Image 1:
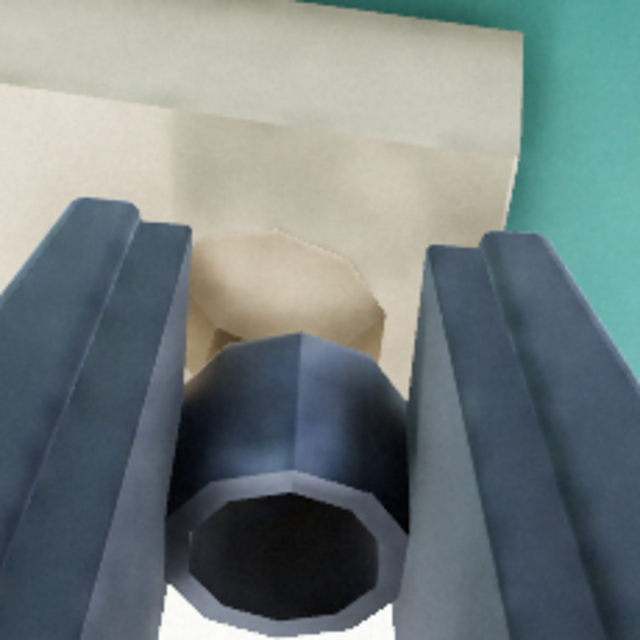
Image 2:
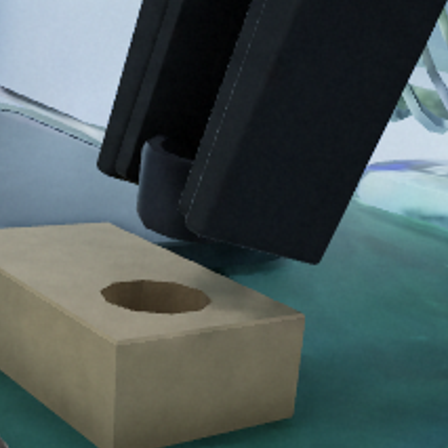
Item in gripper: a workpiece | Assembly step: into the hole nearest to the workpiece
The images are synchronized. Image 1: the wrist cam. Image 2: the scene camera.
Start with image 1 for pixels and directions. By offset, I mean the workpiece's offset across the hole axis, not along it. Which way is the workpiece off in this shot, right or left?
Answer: It's off to the right.

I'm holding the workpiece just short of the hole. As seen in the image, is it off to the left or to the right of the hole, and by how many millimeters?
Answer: To the right, 3 mm

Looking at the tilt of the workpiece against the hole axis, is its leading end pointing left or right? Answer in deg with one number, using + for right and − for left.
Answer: -7

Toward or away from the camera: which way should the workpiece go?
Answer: Away from the camera
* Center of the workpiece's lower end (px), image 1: (292, 418)
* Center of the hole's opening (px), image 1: (269, 324)
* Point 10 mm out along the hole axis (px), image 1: (241, 422)
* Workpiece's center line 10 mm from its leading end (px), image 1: (285, 548)
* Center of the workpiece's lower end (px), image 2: (188, 224)
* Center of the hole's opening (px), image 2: (156, 296)
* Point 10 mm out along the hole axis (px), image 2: (159, 230)
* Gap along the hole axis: 12 mm
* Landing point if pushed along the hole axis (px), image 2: (183, 301)
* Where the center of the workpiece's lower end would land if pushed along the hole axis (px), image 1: (319, 303)

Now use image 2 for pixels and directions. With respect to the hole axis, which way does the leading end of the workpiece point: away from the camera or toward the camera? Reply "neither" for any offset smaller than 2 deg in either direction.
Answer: Away

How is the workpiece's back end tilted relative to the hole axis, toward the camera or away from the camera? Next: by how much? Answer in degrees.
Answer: Toward, 6 deg
